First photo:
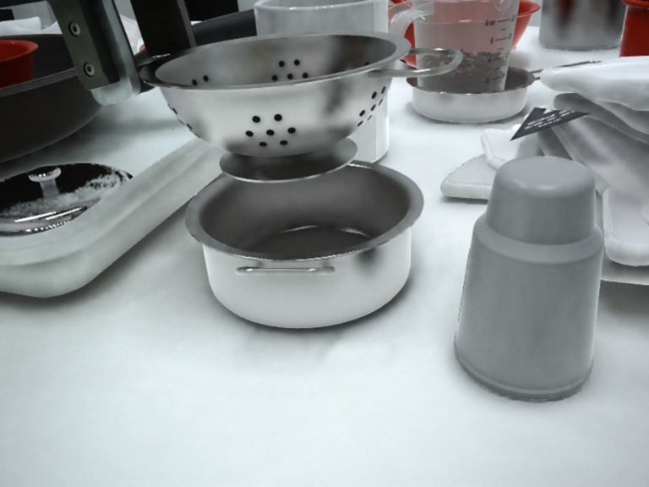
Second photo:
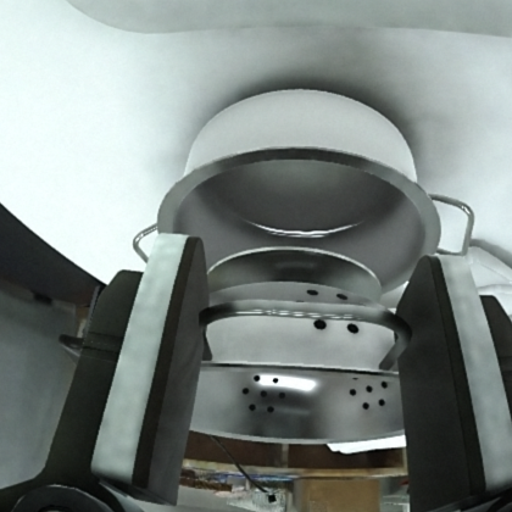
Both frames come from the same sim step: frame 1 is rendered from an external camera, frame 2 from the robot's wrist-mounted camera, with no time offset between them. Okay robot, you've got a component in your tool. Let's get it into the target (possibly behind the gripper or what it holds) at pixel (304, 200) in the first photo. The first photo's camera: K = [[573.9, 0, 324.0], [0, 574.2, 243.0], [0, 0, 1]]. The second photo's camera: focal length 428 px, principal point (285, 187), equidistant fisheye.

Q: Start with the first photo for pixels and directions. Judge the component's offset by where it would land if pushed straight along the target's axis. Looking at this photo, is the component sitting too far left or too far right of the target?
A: It's sitting too far left.
